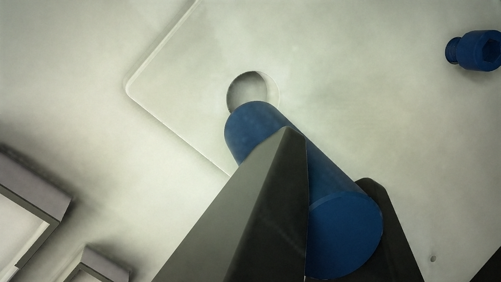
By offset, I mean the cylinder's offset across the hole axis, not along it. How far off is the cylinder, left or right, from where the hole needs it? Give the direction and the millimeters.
5.3 mm left
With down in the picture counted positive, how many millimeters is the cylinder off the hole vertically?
5.2 mm
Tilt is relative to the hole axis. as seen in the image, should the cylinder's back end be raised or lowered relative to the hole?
it should be raised.
